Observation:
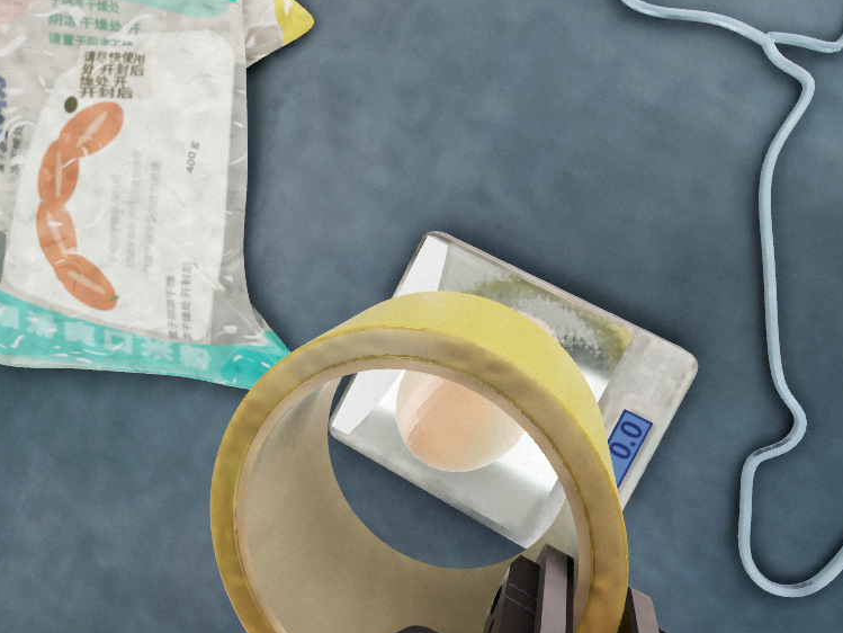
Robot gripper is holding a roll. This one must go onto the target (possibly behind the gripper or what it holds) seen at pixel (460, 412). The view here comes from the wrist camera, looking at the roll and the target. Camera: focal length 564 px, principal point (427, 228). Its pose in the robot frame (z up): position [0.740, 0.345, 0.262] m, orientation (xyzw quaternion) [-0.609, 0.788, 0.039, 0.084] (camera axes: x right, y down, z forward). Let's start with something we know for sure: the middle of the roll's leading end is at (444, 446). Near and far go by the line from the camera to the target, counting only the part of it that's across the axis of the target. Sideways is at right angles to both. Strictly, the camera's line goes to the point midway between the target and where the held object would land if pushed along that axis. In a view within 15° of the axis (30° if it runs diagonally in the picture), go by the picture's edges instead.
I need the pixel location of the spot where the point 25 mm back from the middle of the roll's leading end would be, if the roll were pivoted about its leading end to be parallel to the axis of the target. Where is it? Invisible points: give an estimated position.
(430, 476)
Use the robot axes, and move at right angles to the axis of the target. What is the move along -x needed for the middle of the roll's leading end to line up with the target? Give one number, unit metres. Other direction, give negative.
-0.0070
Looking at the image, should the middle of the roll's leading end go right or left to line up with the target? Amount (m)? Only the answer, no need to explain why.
0.0004 m right
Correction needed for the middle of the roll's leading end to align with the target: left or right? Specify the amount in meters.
0.0004 m right
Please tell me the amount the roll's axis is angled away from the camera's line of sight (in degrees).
26
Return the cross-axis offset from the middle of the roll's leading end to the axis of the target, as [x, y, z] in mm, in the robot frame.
[7.0, -6.0, 0.0]
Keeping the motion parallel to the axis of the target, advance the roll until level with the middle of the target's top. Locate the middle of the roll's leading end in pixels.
(448, 436)
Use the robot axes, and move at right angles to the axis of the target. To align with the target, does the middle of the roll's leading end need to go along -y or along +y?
-y
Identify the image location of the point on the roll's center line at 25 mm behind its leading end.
(426, 483)
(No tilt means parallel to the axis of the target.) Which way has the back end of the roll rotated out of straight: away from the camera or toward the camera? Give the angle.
Away from the camera, 6°
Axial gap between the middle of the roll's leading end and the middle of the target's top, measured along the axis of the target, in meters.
0.0105 m
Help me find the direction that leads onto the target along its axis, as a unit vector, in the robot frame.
[0.00, 0.00, -1.00]
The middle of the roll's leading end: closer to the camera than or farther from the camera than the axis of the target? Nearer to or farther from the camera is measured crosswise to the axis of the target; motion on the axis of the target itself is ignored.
Farther
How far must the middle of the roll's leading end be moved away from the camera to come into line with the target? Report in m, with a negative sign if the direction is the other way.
-0.0092
